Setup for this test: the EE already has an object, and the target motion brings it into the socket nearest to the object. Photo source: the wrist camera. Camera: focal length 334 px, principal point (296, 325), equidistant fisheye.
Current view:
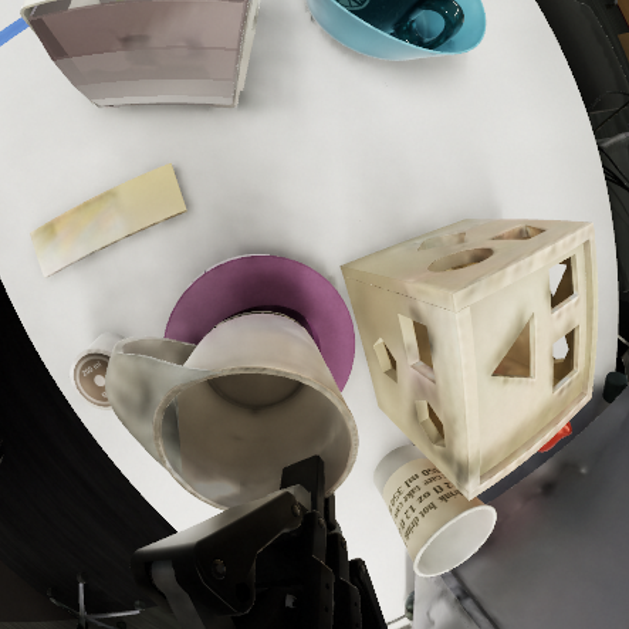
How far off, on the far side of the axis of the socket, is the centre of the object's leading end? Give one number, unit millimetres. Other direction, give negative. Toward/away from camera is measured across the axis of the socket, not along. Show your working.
Leading end at (256, 362), socket at (262, 356)
Gap along the axis ≈ 11.4 mm
Pushed straight in, it lands at (254, 356)
Its miss has a component of 2.6 px towards the camera
Scale that way ≈ 1.3 px/mm
Offset = 2.6 / 1.3 = 2.0 mm
So: -2.0
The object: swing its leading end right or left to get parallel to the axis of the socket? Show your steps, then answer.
Leading end at (256, 362)
50 mm back along its center line: (256, 393)
If it were straight, that would be at (266, 392)
The difference has a component of 9.9 px left
At about 1.81 px/mm, that's 9.9 / 1.81 = 5.5 mm
Its tail end leans asin(5.5 / 50) = 6° that way, so its leading end points right
So: left
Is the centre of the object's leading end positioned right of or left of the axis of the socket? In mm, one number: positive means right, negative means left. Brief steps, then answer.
Leading end at (256, 362), socket at (262, 356)
Gap along the axis ≈ 11.4 mm
Pushed straight in, it lands at (254, 356)
Its miss has a component of 8.1 px left
Scale that way ≈ 1.38 px/mm
Offset = 8.1 / 1.38 = 5.9 mm
So: -5.9
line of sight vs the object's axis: 20°
